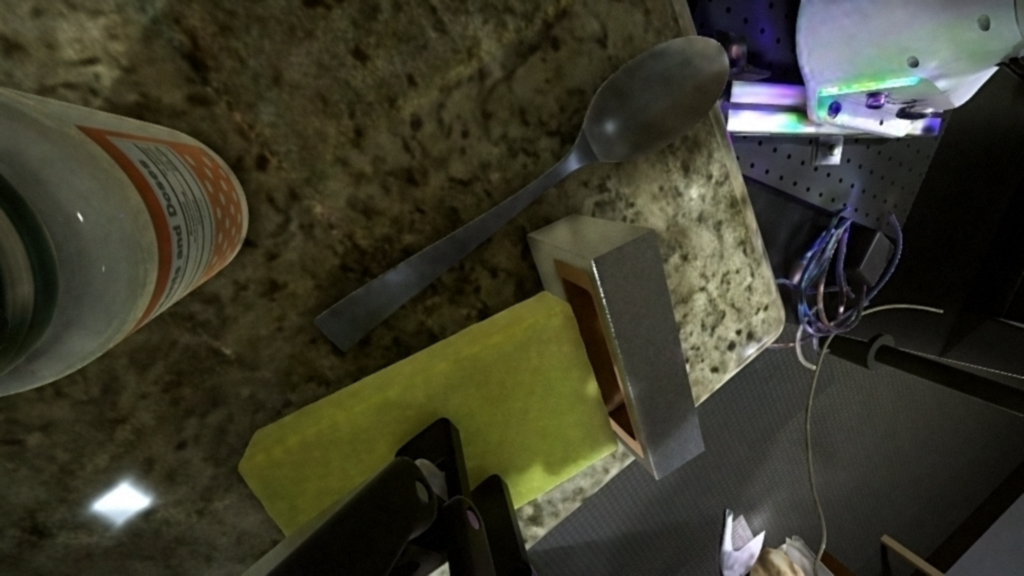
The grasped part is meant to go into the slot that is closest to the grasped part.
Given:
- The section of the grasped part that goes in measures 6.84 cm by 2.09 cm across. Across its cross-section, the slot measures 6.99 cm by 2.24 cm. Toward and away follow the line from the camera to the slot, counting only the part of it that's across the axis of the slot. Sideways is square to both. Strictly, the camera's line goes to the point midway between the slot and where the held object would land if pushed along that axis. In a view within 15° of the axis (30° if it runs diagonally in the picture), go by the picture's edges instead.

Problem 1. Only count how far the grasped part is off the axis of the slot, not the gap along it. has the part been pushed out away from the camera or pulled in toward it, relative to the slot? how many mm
pushed out away from the camera, 3.9 mm

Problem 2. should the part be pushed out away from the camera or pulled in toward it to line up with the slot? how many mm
pulled in toward the camera, 3.9 mm
